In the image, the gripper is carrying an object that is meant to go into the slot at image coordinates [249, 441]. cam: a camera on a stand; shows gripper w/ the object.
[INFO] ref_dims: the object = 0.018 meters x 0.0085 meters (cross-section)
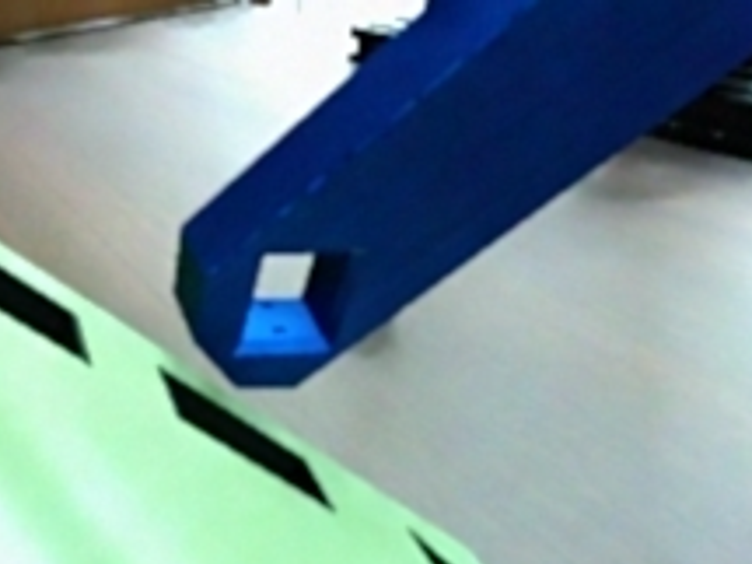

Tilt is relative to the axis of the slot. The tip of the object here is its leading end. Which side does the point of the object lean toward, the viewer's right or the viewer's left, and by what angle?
The viewer's left, 15°
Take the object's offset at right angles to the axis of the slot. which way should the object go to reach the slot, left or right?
right
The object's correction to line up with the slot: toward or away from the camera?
Toward
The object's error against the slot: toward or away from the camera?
Away
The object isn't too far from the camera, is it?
Yes, it is.
